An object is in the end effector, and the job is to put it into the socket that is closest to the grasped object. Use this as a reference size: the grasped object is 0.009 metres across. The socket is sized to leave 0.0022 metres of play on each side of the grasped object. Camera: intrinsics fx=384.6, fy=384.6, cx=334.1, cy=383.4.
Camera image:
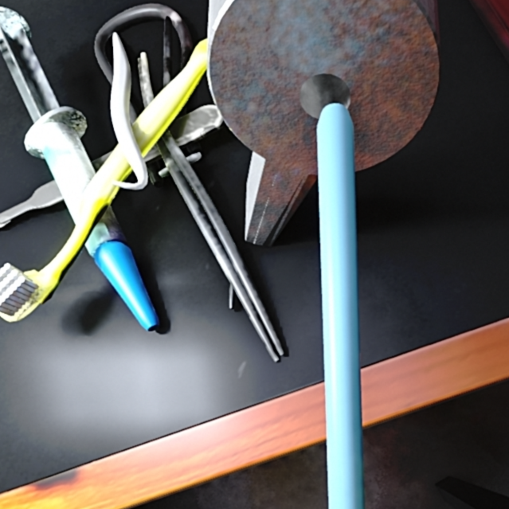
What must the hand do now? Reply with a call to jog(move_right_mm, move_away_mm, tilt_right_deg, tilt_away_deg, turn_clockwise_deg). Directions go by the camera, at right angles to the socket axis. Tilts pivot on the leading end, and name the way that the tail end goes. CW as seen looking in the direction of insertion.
jog(-2.5, 3.3, -1, -4, 0)
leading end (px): (335, 114)
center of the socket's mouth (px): (325, 98)
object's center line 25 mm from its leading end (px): (337, 209)
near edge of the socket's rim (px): (324, 73)
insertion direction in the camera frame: [-0.01, -0.99, 0.17]
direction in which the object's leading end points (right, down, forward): [-0.03, -0.99, 0.10]
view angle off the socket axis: 44 degrees
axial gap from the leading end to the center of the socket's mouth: 8.3 mm
